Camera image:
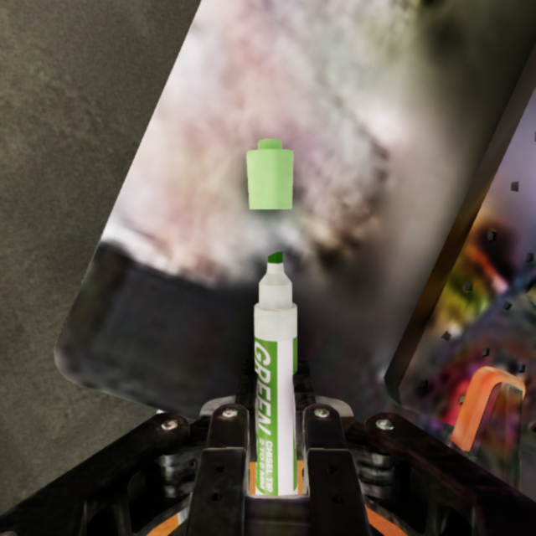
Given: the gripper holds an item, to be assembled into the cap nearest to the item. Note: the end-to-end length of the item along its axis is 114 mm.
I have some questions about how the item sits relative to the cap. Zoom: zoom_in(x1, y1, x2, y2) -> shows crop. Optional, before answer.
zoom_in(200, 150, 370, 320)
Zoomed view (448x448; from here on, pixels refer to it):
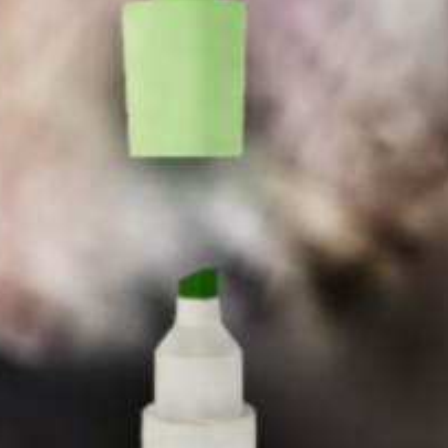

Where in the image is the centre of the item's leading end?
[200, 267]

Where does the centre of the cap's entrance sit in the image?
[186, 155]

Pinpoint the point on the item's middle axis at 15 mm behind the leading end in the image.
[201, 367]

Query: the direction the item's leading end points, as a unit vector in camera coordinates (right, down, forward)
[-0.01, -0.99, -0.15]

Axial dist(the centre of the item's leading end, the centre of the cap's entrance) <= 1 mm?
no

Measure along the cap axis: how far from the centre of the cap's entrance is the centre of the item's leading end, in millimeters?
16 mm

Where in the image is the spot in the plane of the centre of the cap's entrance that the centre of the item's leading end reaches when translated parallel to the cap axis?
[199, 155]

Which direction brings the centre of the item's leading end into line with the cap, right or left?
left

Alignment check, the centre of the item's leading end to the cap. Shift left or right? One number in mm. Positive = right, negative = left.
-2

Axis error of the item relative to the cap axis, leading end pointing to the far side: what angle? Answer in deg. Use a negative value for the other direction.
0
